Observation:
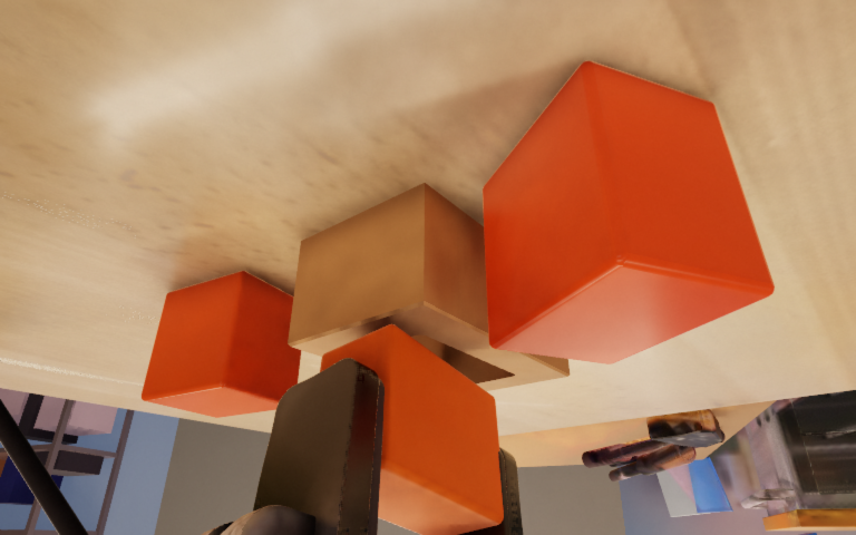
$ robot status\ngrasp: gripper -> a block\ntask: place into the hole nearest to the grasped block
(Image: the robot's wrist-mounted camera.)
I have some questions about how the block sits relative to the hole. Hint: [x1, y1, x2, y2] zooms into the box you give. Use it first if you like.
[230, 145, 620, 535]
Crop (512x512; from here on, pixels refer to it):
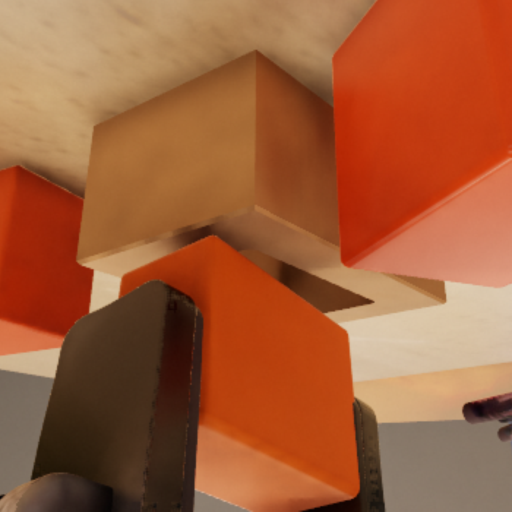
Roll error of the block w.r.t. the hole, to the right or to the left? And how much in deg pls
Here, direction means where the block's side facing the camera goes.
Right, 0.3 degrees
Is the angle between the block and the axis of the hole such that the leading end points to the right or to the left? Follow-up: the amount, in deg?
Right, 0.5 degrees
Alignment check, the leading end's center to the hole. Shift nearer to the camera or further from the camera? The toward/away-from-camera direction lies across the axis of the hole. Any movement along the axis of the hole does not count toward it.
Further
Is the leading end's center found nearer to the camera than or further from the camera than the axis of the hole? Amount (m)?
Nearer, 0.0178 m
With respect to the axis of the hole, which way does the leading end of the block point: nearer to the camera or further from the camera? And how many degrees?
Further, 14.9 degrees
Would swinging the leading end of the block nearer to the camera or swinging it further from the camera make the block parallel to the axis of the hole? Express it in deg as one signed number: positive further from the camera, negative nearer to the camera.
-14.9
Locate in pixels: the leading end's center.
[242, 303]
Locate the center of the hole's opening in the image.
[270, 289]
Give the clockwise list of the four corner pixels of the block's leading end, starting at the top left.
[118, 272], [212, 227], [352, 330], [265, 360]
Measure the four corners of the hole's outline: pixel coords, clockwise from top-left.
[149, 274], [250, 247], [378, 303], [285, 320]
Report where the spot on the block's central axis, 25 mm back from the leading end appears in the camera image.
[236, 458]
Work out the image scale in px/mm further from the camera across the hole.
1.5
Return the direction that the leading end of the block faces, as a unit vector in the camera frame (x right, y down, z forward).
[0.01, -0.74, 0.67]
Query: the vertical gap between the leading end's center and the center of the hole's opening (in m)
0.0076 m
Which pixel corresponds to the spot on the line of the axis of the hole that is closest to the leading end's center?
[270, 329]
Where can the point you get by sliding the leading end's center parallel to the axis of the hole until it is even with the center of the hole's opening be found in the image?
[242, 258]
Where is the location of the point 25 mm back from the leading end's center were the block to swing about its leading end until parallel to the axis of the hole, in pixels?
[239, 468]
